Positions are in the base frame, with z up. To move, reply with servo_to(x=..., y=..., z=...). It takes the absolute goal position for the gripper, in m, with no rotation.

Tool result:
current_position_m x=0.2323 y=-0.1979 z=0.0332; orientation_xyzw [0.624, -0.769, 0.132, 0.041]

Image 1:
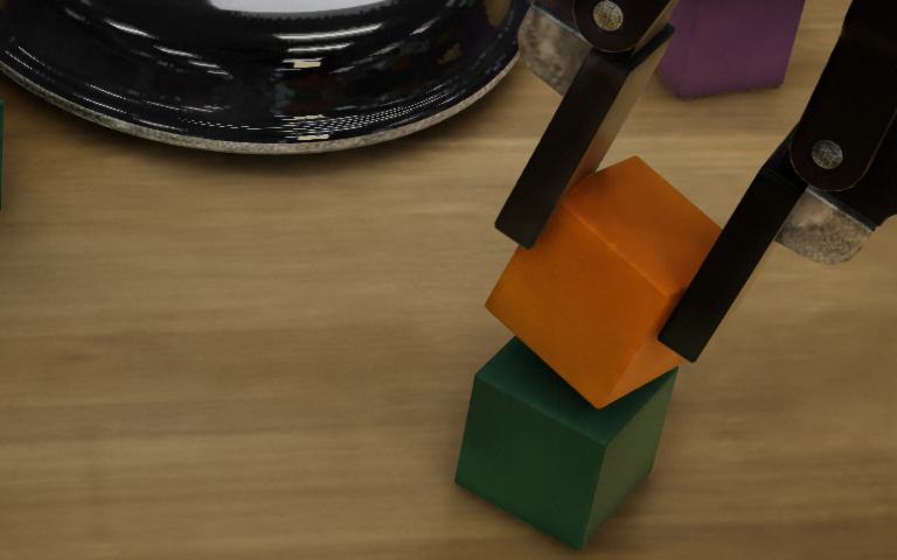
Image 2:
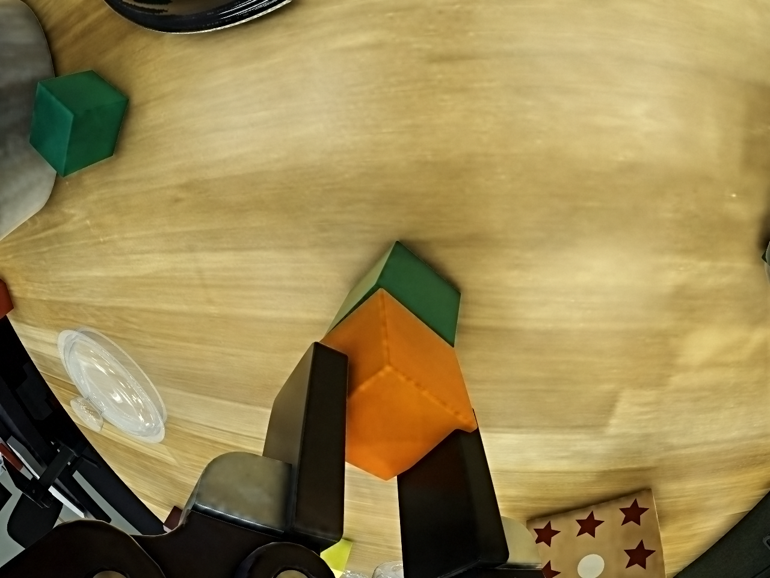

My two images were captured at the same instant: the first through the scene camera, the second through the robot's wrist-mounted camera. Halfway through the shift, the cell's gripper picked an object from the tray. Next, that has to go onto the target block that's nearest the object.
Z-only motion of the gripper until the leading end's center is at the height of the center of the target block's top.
servo_to(x=0.2323, y=-0.1979, z=0.0279)
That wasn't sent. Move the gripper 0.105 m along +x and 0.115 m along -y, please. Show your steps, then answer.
Now at x=0.2323 y=-0.1979 z=0.0332
Move by x=0.1050 y=-0.1150 z=0.0000
x: 0.2323 + 0.1050 = 0.3373
y: -0.1979 - 0.1150 = -0.3129
z: 0.0332 + 0.0000 = 0.0332
Answer: servo_to(x=0.3373, y=-0.3129, z=0.0332)
